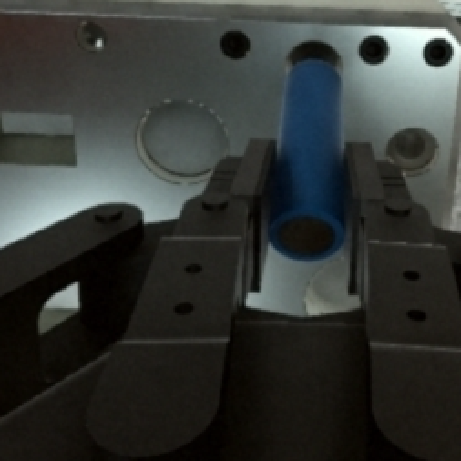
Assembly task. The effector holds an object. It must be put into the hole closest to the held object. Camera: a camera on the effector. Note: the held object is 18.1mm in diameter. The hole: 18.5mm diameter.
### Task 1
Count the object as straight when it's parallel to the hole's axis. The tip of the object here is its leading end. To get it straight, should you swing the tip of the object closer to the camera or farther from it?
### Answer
farther
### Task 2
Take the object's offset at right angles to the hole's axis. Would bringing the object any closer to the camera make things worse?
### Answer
No
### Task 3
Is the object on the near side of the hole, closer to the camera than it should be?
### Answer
No
